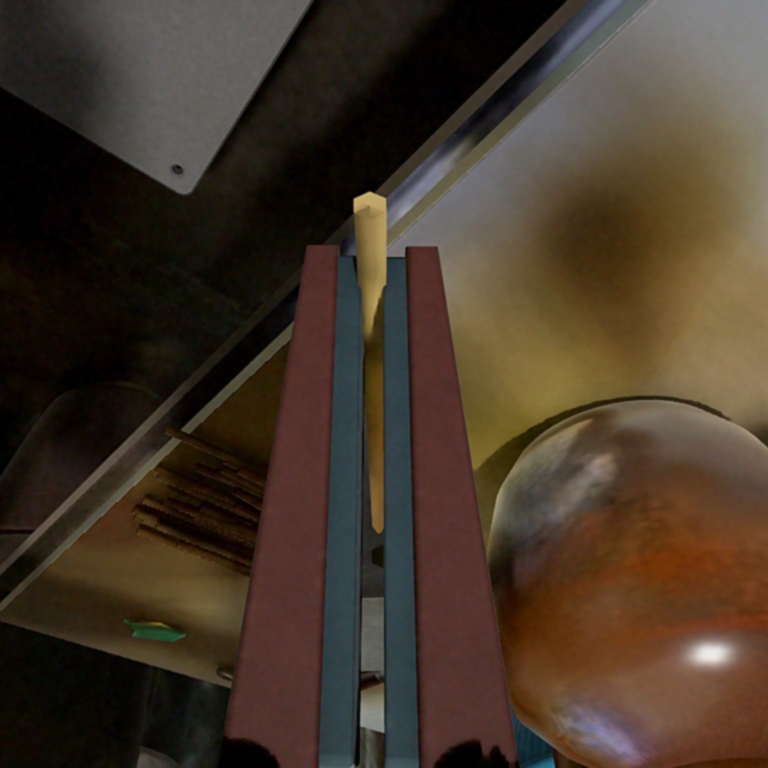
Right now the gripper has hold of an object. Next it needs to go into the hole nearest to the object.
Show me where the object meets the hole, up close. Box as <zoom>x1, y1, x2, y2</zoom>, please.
<zoom>300, 460, 460, 620</zoom>
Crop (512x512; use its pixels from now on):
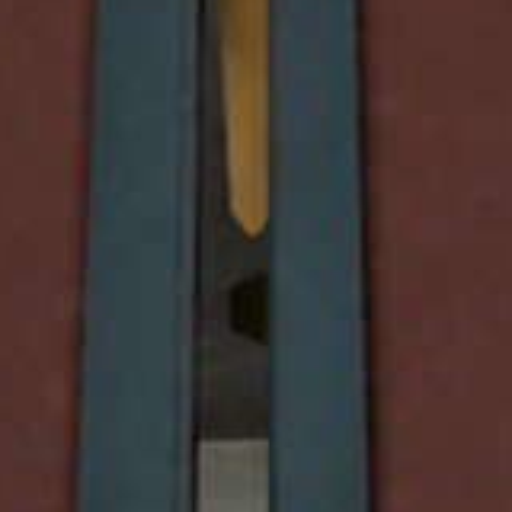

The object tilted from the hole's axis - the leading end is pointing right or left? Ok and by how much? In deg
0°

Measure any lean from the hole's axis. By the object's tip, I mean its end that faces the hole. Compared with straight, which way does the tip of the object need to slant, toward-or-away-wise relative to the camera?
Toward the camera

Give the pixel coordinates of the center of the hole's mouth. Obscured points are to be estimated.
(274, 307)

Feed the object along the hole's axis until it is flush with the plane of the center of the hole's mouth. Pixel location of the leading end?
(251, 310)
